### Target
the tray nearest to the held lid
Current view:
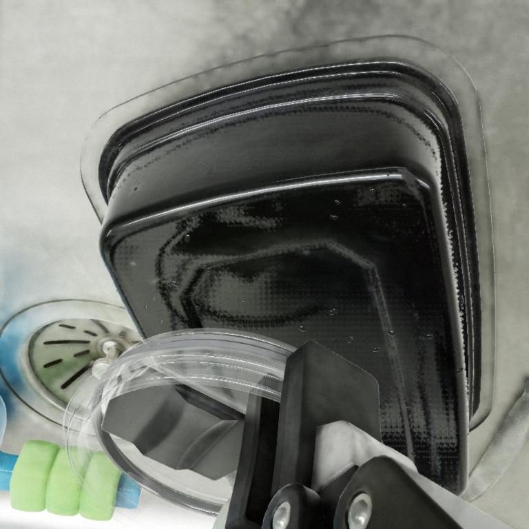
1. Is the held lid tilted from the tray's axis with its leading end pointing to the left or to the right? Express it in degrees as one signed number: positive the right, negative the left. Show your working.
Leading end at [232, 427]
10 mm back along its center line: [225, 456]
If it were straight, that would be at [227, 457]
The difference has a component of 2.3 px to the left
At about 3.54 px/mm, that's 2.3 / 3.54 = 0.6 mm
Its back end leans asin(0.6 / 10) = 3° that way, so its leading end points to the right
=> 3

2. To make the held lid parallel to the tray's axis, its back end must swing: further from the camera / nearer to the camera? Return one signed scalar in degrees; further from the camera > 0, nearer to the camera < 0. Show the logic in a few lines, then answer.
Leading end at [232, 427]
10 mm back along its center line: [225, 456]
If it were straight, that would be at [227, 457]
The difference has a component of 0.5 px nearer to the camera
At about 2.02 px/mm, that's 0.5 / 2.02 = 0.2 mm
Its back end leans asin(0.2 / 10) = 1° that way, so its leading end points further from the camera
=> 1

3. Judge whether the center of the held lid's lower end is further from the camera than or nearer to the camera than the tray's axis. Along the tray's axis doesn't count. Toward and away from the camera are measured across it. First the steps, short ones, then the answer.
Leading end at [232, 427], tray at [314, 394]
Gap along the axis ≈ 37.4 mm
Pushed straight on, it lands at [244, 337]
Its miss has a component of 52.3 px nearer to the camera
Scale that way ≈ 1.83 px/mm
Offset = 52.3 / 1.83 = 28.6 mm
=> Nearer

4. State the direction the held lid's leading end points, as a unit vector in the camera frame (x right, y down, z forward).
[0.14, -0.58, 0.80]

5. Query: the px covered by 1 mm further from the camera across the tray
1.7
